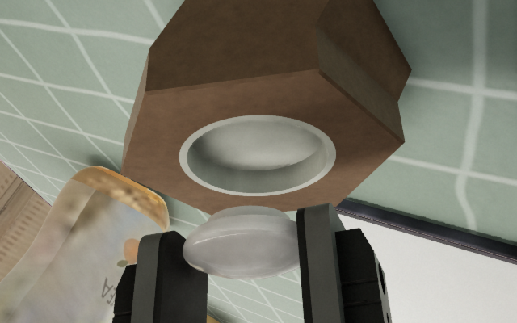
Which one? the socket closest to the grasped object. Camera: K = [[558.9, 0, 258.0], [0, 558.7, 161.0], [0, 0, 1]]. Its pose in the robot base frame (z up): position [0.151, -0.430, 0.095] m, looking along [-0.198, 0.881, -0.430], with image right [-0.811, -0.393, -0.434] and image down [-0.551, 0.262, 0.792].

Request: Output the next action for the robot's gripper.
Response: Move the grasped object 2.4 mm right and 1.6 mm towards the camera. Then guide it straight in.
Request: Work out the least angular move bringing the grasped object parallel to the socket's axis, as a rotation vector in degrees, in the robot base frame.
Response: [0, 1, 0]
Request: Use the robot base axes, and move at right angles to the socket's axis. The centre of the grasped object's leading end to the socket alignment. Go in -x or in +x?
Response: -x
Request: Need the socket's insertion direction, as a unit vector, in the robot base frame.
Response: [0.39, 0.23, -0.89]
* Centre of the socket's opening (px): (257, 160)
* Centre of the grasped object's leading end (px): (248, 223)
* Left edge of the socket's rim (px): (187, 161)
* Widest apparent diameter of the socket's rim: 141 px
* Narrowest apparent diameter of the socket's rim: 73 px
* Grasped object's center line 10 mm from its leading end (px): (249, 265)
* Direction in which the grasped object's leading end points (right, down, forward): [-0.03, -0.86, 0.50]
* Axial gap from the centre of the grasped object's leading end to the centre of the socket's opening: 15.9 mm
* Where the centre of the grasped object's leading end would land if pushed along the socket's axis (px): (247, 164)
